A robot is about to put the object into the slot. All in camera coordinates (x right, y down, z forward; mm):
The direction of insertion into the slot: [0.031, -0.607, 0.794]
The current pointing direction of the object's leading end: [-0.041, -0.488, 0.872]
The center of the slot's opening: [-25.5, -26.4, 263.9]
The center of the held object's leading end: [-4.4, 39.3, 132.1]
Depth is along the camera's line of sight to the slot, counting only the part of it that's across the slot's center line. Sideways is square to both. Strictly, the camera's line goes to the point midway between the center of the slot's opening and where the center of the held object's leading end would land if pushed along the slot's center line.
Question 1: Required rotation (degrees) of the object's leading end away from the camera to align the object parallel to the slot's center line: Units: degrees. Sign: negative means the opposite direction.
-9

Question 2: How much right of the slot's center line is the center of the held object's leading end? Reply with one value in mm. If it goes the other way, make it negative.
+21.0

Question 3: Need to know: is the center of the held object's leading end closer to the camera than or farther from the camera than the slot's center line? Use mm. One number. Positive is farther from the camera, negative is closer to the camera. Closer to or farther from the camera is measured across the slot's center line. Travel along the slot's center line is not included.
-31.5

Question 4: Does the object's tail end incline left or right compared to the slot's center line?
Right
